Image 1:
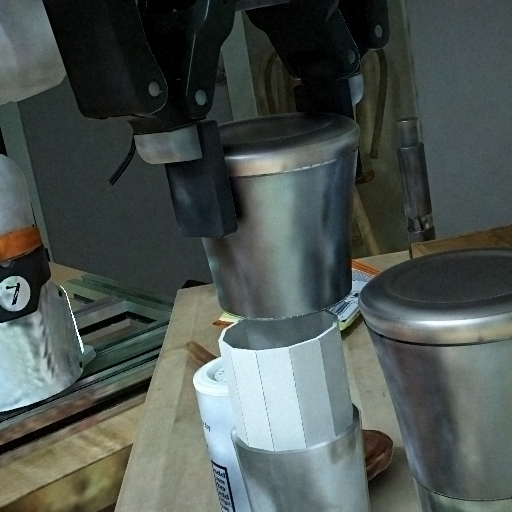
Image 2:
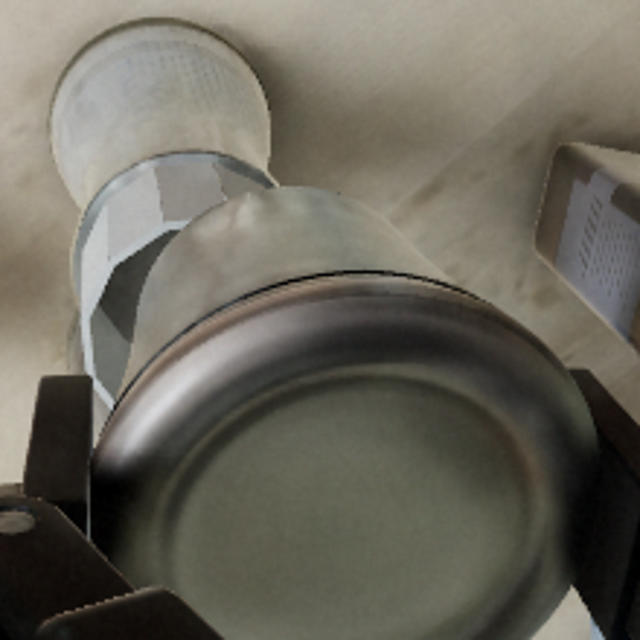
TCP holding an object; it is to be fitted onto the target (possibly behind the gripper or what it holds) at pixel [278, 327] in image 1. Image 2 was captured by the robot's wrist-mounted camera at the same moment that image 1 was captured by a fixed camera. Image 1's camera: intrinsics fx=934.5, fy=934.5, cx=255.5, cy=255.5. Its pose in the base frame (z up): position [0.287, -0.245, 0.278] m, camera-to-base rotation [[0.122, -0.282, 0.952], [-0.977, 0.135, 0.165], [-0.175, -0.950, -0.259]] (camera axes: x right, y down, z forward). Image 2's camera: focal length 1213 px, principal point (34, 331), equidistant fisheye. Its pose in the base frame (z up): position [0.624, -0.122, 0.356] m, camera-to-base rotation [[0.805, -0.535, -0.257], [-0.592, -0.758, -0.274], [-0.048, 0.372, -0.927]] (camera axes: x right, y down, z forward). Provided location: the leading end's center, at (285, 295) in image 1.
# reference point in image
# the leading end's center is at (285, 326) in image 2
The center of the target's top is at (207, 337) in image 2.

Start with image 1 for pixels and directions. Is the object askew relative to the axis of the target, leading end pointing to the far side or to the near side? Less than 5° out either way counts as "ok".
ok

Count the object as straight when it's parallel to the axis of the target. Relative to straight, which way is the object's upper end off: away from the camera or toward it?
Its upper end is off toward the camera.

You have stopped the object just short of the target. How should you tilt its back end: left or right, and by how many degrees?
Left, 3°

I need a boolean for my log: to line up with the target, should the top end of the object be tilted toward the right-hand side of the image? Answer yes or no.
no

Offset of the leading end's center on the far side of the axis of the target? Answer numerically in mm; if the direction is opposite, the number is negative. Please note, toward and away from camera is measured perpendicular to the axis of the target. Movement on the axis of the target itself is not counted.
12
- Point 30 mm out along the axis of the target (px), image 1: (263, 246)
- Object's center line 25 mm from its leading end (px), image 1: (277, 229)
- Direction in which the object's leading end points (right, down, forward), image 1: [0.13, 0.95, 0.30]
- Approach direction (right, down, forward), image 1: [0.18, 0.95, 0.26]
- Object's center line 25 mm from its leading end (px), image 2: (308, 400)
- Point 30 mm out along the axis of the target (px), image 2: (223, 415)
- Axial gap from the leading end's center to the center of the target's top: 8 mm
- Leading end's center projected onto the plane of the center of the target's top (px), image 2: (278, 309)
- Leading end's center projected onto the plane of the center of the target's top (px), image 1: (289, 314)

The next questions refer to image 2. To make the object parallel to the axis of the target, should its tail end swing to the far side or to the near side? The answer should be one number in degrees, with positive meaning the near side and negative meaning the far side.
3

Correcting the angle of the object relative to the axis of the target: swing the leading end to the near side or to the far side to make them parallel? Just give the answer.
Far side

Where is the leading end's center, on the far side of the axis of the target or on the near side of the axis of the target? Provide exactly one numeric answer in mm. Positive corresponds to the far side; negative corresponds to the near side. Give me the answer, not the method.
-1

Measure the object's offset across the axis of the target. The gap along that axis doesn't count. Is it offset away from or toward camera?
Toward
